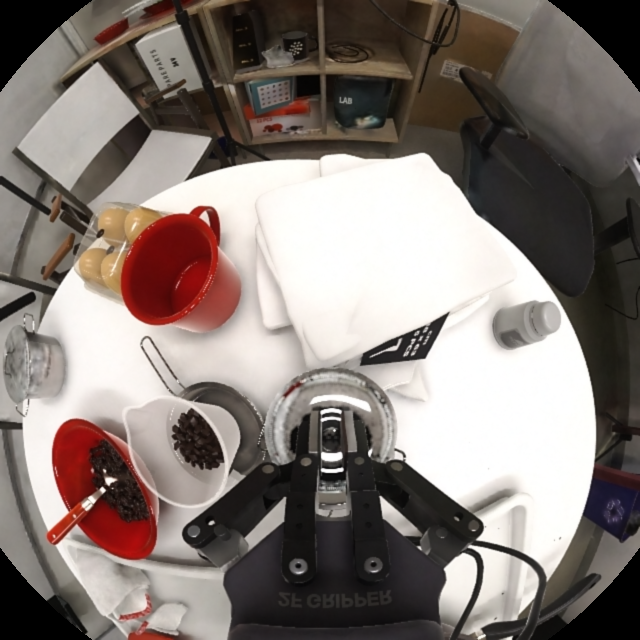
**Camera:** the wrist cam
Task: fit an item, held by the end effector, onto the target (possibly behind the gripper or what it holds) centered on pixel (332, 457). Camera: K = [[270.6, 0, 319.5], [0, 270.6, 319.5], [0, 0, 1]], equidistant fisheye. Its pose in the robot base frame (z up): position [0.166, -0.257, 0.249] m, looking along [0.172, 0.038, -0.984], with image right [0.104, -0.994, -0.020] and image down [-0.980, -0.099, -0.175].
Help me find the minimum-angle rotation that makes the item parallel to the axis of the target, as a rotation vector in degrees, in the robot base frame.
[0, 0, 0]
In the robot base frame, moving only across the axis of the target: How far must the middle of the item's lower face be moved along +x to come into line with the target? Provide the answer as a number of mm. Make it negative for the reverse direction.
-23.0
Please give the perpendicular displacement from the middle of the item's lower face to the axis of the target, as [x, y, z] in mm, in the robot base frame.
[-23.0, -3.7, 0.0]
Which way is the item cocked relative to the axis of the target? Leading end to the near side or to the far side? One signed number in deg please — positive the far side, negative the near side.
0
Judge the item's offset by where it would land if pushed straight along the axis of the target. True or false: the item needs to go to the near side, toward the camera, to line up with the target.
False
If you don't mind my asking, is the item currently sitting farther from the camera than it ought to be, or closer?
closer
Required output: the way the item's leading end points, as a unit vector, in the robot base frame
[-0.01, 0.00, -1.00]
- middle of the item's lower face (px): (331, 433)
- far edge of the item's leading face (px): (336, 492)
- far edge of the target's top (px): (336, 510)
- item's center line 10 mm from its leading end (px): (331, 436)
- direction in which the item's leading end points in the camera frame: [0.02, 0.18, 0.98]
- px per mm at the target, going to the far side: 1.2
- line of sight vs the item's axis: 14 degrees
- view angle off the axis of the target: 19 degrees
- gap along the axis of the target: 15.0 mm
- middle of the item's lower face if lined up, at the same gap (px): (332, 463)
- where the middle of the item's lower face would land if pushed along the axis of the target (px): (330, 428)
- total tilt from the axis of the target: 0 degrees
